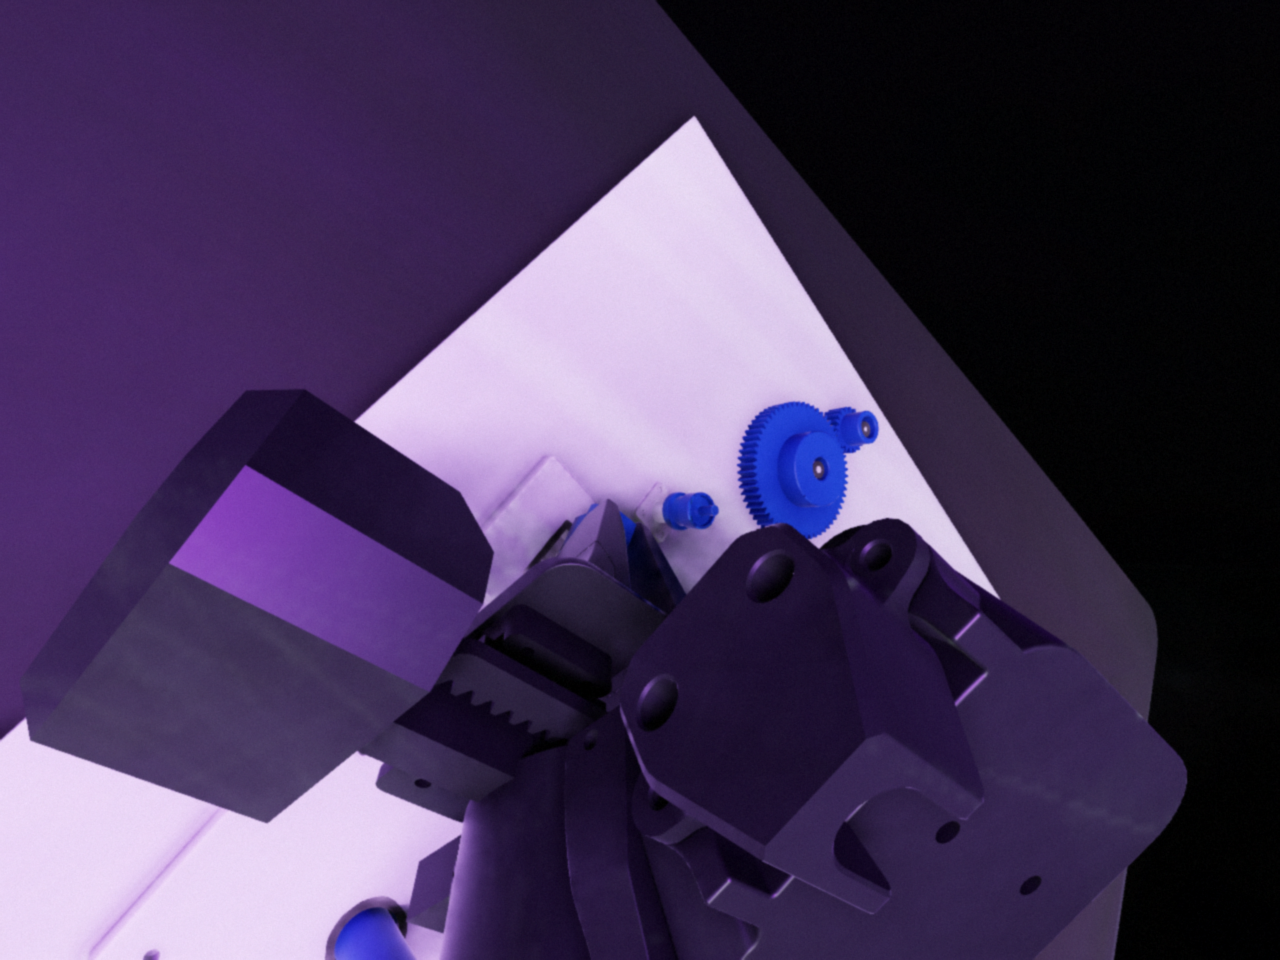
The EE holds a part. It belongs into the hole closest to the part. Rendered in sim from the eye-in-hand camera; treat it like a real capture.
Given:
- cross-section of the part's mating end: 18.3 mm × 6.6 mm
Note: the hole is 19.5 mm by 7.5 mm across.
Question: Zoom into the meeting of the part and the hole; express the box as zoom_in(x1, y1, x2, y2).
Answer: zoom_in(460, 470, 620, 630)
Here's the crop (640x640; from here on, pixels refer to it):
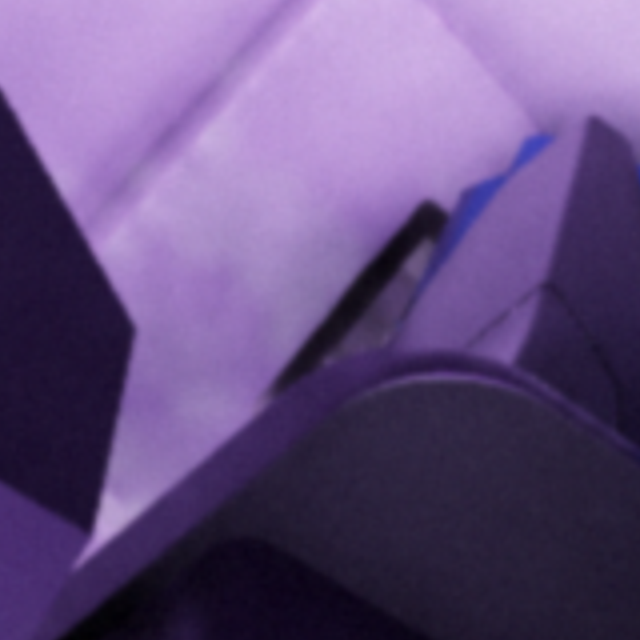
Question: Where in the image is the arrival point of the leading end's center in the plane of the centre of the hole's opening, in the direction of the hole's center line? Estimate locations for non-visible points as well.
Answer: (364, 298)
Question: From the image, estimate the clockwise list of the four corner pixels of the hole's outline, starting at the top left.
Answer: (428, 231), (484, 290), (347, 463), (288, 404)
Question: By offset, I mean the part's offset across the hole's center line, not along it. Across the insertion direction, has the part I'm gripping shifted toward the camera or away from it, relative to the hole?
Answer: It has shifted toward the camera.
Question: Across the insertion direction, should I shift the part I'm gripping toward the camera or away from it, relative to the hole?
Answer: I should shift it away from the camera.
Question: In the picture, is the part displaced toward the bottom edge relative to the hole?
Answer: No
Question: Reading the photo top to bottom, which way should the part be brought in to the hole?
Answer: Toward the bottom
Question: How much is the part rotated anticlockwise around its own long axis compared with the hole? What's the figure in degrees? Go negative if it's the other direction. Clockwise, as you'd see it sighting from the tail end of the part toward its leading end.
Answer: 9
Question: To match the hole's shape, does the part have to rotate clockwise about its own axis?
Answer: Yes
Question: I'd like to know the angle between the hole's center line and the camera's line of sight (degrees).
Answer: 28°
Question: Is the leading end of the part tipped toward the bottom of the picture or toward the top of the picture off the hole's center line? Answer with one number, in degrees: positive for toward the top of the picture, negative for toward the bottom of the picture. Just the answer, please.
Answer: -11
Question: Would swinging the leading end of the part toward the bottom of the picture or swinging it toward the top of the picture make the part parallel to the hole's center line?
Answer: Up
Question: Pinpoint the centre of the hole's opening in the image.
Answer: (388, 345)
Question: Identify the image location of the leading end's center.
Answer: (449, 302)
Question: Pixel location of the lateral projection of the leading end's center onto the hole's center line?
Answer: (475, 352)
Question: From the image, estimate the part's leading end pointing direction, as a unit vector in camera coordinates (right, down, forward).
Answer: [-0.63, 0.24, 0.74]
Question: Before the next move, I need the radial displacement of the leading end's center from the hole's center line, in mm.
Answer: 4.7 mm
